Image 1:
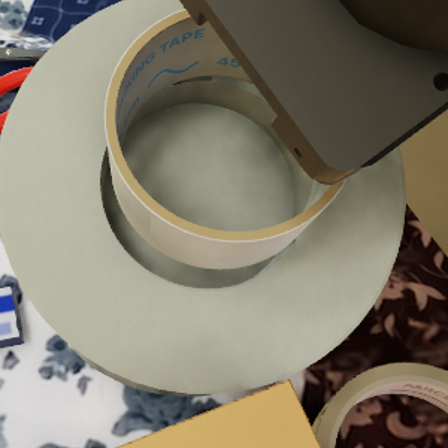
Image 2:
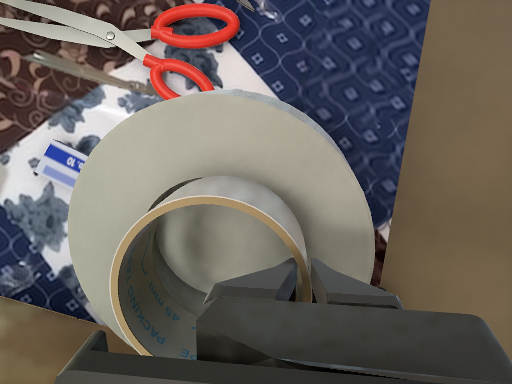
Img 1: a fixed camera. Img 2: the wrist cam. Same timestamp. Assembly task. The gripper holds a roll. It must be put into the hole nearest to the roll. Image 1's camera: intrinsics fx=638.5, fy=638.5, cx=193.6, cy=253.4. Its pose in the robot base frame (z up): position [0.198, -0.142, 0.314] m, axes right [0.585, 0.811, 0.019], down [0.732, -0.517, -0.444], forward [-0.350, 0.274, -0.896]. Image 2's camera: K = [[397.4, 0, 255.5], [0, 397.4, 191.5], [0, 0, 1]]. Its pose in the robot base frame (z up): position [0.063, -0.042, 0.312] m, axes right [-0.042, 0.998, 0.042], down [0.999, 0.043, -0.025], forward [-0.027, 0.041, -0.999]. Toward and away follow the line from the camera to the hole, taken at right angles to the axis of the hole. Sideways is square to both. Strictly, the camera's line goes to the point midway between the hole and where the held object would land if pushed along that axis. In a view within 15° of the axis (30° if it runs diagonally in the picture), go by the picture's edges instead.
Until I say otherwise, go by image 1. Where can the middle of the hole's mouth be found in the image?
[207, 182]

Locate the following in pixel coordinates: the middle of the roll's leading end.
[217, 165]

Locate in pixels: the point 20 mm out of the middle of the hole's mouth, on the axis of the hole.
[213, 170]

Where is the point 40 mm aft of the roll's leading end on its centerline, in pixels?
[231, 123]

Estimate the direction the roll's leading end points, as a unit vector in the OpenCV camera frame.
[-0.08, 0.21, 0.97]

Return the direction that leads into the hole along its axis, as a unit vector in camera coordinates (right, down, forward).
[-0.10, 0.12, 0.99]

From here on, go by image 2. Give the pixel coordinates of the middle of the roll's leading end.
[224, 255]

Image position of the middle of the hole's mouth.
[215, 253]

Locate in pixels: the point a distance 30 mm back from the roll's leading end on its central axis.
[215, 279]

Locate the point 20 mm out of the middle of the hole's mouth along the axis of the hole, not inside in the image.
[207, 271]

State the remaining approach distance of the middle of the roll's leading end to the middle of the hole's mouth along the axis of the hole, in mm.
6.4 mm

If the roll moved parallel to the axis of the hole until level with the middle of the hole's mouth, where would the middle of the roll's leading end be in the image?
[226, 249]

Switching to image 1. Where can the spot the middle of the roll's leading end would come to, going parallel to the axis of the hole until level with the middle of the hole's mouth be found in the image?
[215, 169]

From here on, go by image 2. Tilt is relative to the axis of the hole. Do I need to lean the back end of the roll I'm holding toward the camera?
No.

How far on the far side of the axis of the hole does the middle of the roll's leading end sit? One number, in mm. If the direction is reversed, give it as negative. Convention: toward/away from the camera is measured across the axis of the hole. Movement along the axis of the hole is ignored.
-4.6

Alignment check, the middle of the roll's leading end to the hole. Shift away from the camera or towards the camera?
away

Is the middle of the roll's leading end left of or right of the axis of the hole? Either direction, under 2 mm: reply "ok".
right

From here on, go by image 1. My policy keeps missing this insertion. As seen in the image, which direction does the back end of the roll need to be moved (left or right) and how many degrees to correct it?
Right, 4 degrees

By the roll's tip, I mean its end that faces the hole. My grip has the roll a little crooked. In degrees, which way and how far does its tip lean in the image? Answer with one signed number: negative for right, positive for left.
-4°

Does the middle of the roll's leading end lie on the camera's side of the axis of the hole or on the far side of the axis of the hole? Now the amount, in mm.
far side, 6.6 mm
